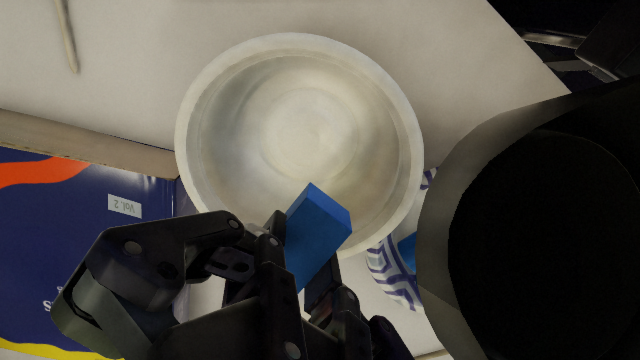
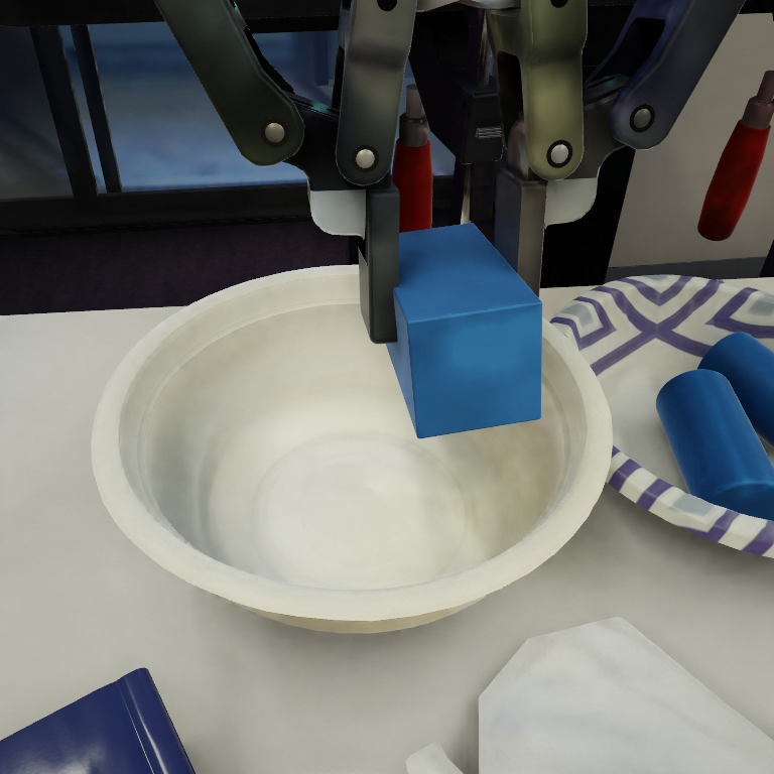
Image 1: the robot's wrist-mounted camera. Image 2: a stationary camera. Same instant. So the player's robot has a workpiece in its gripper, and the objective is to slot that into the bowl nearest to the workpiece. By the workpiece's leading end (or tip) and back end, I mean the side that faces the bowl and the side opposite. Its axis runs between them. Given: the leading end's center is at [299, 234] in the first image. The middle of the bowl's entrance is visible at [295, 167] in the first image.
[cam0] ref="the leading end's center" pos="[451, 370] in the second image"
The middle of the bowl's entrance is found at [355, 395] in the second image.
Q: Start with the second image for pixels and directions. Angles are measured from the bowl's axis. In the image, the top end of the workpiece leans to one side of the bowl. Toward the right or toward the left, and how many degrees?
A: Toward the left, 7°

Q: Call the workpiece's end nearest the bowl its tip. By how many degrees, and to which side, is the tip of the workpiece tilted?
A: 7° to the right

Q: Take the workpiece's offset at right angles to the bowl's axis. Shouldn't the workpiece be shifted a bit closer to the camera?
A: No

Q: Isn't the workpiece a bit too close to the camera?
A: Yes

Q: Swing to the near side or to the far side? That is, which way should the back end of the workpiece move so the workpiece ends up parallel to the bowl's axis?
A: Near side

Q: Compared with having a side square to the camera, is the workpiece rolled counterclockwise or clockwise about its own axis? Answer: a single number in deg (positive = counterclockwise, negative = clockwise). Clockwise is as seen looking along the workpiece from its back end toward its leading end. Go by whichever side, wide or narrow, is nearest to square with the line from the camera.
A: +11

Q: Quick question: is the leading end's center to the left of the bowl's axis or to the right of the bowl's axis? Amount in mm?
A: Right, 27 mm

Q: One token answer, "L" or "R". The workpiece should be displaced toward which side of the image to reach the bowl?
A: L

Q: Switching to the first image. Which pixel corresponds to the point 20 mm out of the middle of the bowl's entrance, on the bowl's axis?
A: [290, 181]

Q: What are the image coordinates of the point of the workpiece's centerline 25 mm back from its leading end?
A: [294, 253]

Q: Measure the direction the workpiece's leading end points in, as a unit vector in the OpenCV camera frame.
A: [0.03, -0.25, 0.97]

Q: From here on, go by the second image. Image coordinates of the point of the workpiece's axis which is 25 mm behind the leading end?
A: [446, 282]

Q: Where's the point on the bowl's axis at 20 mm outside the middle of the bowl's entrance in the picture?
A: [354, 343]

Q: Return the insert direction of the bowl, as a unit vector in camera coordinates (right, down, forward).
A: [-0.02, 0.76, 0.65]

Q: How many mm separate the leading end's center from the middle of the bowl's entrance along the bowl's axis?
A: 26 mm

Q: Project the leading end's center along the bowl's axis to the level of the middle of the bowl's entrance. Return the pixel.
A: [444, 439]

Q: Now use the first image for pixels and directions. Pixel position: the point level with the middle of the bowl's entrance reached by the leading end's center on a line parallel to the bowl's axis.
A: [304, 211]

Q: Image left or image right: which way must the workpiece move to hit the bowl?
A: Image left

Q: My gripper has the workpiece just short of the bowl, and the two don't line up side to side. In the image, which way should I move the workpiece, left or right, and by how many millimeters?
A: Left, 13 mm

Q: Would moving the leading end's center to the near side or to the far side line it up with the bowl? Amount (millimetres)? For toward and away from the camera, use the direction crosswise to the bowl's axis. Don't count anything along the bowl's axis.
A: Near side, 30 mm

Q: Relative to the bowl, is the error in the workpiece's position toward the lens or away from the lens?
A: Away from the lens
